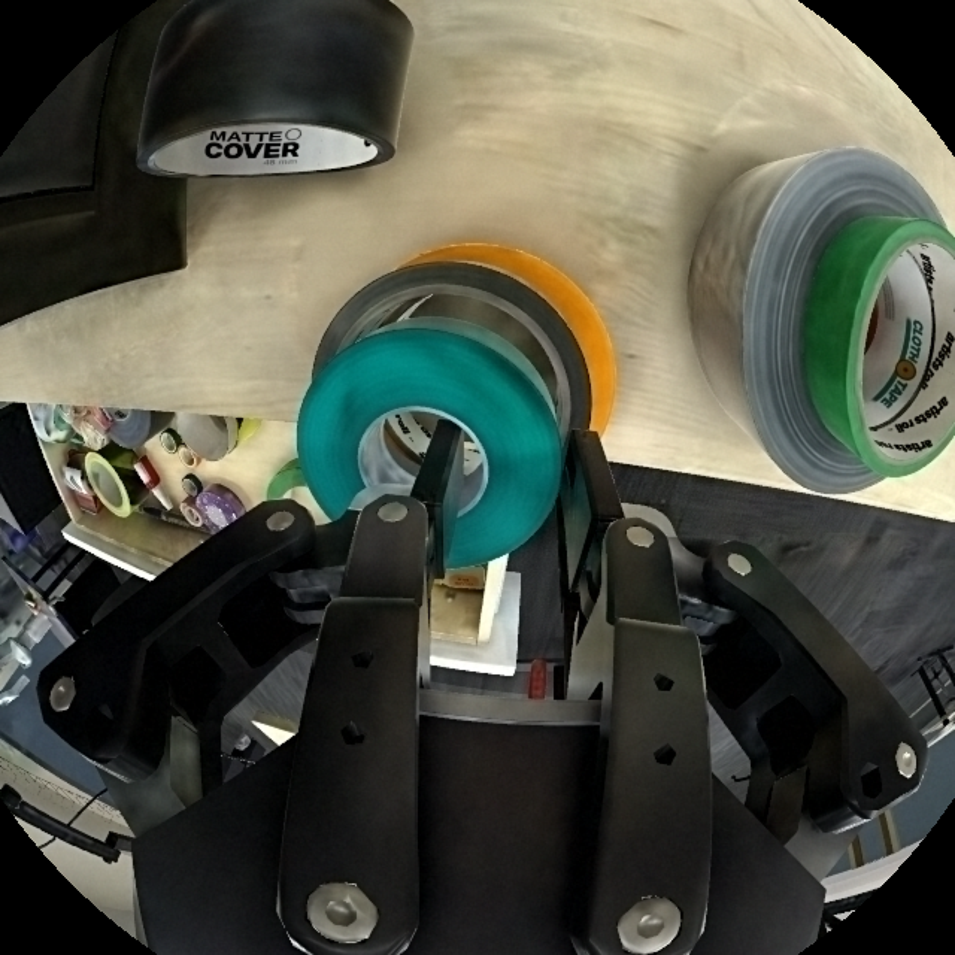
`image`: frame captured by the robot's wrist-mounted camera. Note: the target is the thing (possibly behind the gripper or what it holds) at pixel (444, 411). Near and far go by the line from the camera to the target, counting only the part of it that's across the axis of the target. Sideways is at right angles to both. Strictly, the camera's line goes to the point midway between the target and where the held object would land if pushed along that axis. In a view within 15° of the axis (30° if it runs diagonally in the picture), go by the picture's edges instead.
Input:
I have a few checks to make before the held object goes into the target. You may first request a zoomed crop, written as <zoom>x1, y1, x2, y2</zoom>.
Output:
<zoom>310, 230, 700, 620</zoom>
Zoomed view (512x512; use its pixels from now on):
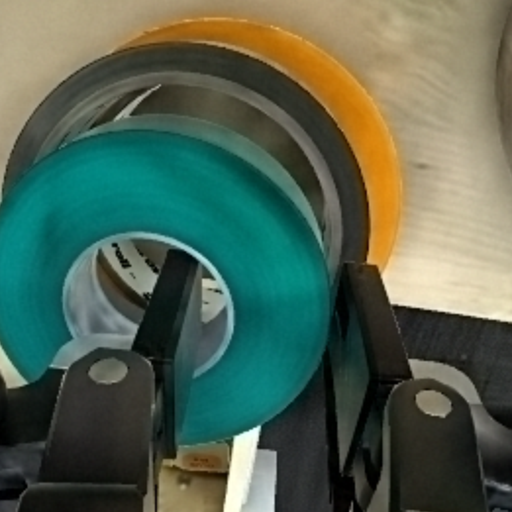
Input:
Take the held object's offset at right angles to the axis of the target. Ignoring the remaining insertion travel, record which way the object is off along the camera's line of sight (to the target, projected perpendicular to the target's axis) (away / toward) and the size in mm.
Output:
Away, 4 mm
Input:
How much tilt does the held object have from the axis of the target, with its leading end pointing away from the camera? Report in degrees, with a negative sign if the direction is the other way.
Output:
1
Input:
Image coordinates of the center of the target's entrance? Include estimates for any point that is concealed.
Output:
(176, 239)
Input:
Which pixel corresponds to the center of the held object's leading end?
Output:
(164, 271)
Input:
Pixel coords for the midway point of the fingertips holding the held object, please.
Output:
(264, 298)
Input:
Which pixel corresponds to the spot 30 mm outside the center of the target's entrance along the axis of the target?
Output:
(146, 297)
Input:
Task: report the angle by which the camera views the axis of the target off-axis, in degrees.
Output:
25 degrees
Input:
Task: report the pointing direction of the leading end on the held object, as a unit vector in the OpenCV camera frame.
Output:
[0.09, -0.52, 0.85]
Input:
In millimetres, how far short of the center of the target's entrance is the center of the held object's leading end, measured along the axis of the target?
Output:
11 mm
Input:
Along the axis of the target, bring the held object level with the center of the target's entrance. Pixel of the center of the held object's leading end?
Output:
(173, 253)
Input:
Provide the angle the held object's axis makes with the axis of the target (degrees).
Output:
1 degree
